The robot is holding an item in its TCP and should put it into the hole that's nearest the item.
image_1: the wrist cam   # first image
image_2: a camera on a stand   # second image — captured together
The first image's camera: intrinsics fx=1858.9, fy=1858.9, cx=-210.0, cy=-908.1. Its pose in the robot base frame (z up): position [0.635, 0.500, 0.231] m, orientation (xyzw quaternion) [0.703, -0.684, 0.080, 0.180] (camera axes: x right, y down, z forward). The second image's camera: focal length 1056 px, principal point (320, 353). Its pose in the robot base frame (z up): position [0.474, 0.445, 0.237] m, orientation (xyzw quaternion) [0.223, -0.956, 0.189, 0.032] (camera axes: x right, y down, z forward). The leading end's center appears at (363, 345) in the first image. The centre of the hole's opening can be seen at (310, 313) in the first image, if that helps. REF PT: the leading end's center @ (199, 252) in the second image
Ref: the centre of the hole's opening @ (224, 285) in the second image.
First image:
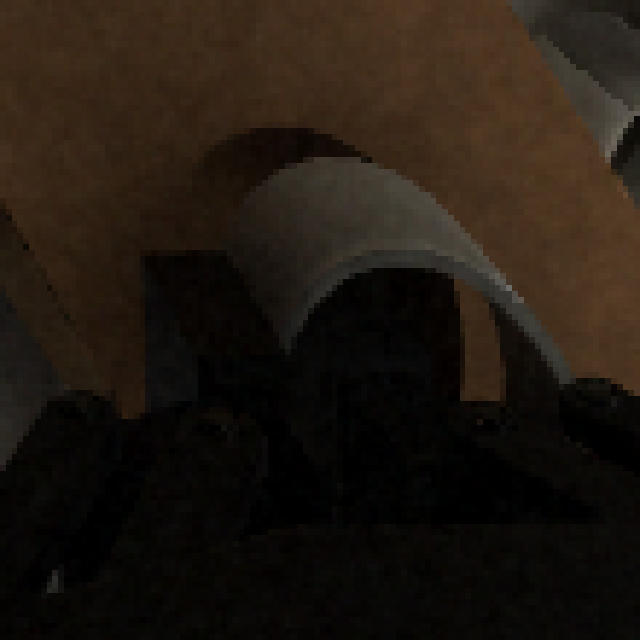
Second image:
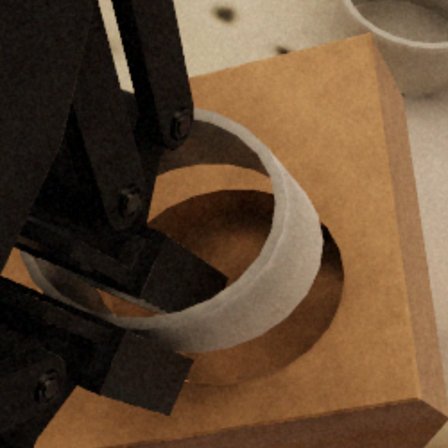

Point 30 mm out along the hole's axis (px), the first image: (419, 493)
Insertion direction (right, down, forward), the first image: [-0.02, 0.15, 0.99]
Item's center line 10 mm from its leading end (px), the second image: (172, 232)
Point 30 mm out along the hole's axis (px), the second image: (132, 229)
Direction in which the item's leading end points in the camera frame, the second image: [0.24, 0.16, 0.96]
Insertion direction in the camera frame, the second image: [0.27, 0.16, 0.95]
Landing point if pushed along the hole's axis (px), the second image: (223, 267)
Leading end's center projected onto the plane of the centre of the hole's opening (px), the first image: (333, 299)

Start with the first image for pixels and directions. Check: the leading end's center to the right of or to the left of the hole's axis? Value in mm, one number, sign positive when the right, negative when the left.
2.3

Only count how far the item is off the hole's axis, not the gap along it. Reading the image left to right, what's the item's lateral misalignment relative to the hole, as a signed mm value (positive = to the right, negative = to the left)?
+2.3 mm

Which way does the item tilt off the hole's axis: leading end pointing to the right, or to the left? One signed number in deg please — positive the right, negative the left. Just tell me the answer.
-1

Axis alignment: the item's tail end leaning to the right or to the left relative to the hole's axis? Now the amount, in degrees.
1° right

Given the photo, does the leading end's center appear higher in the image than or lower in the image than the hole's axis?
Higher

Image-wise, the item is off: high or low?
High
